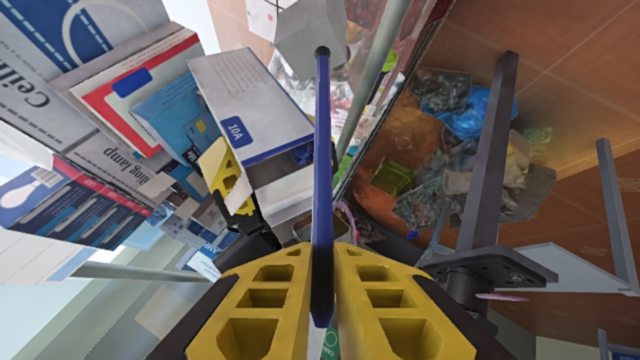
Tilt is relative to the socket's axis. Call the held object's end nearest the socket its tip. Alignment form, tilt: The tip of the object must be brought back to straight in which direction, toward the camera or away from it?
The tip must be brought back 7° away from the camera.
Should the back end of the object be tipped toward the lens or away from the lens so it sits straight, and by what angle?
Toward the lens, 7°
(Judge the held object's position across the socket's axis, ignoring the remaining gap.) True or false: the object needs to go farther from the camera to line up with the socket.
True
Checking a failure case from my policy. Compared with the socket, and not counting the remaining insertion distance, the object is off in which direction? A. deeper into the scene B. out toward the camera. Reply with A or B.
B
